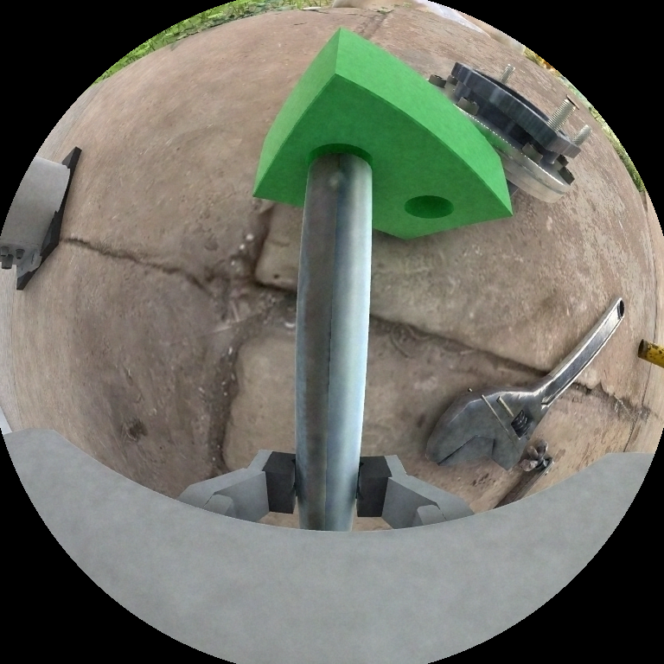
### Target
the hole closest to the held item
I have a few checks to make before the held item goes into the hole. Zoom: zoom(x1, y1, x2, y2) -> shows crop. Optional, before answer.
zoom(160, 40, 540, 420)
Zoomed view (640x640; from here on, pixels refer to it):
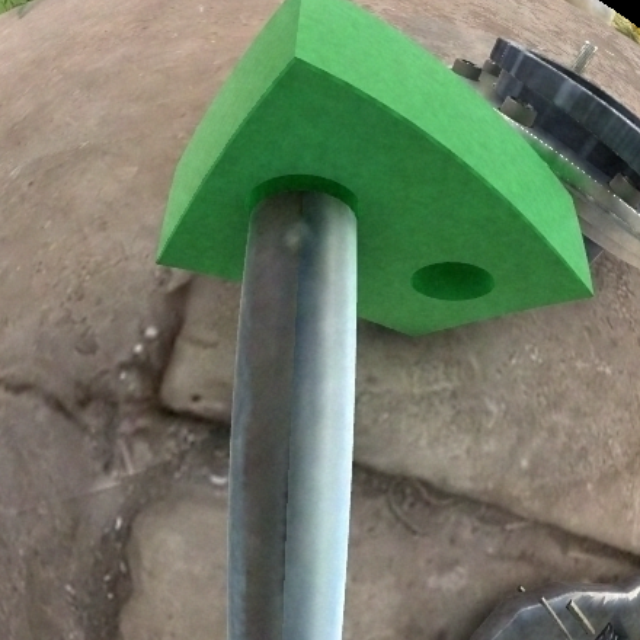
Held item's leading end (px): (303, 219)
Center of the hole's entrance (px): (303, 210)
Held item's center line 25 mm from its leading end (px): (299, 327)
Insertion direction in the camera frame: [0.05, -1.00, -0.06]
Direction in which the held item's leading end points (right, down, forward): [0.04, -1.00, -0.05]
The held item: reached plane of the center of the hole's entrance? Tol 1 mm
Yes
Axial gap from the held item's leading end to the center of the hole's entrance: 0.7 mm
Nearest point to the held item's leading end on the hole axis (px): (303, 212)
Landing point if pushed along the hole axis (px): (303, 217)
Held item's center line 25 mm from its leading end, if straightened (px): (297, 328)
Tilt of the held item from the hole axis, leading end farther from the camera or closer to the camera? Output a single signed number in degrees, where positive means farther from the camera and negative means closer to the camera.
0.6
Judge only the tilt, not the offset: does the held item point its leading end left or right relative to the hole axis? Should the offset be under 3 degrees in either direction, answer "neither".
neither
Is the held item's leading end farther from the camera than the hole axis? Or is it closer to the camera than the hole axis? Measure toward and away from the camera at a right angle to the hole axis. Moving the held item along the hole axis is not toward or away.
Farther
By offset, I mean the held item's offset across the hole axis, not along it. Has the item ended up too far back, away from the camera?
Yes
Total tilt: 1.1 degrees
